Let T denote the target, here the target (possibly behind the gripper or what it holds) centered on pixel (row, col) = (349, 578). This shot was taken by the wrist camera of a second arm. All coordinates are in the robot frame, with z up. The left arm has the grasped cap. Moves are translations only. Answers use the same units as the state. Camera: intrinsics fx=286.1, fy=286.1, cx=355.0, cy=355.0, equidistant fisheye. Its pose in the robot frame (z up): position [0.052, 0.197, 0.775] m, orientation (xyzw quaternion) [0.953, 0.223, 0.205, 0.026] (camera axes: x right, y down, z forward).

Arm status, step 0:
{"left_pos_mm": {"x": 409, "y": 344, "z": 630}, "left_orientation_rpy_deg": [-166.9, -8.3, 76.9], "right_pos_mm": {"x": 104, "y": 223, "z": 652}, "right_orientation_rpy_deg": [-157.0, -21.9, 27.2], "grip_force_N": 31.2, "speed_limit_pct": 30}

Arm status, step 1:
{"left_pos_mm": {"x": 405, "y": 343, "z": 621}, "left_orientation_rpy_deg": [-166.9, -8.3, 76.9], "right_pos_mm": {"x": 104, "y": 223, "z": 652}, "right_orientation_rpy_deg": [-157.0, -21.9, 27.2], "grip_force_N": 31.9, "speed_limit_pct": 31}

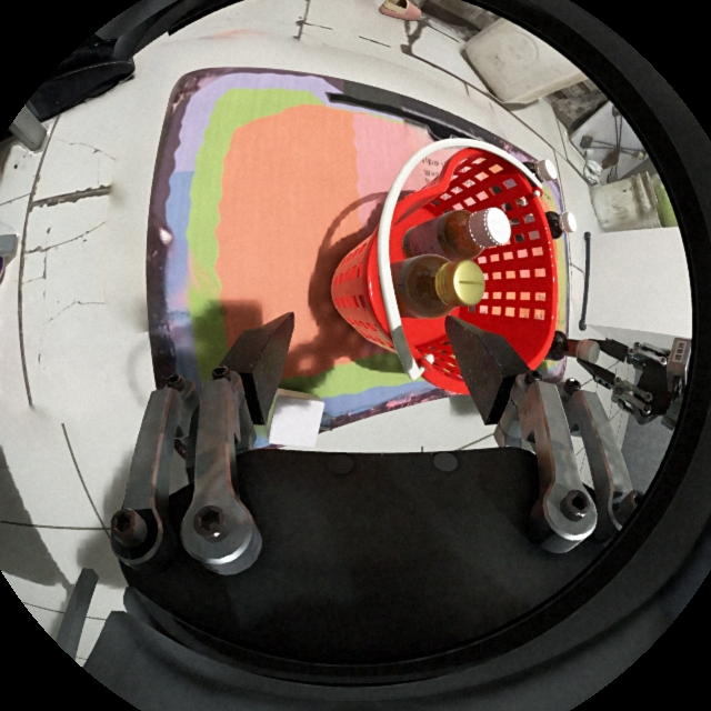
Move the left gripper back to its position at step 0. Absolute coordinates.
{"x": 409, "y": 344, "z": 630}
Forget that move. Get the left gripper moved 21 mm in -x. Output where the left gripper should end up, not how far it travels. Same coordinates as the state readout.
{"x": 384, "y": 343, "z": 621}
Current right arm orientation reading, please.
[-157.0, -21.9, 27.2]
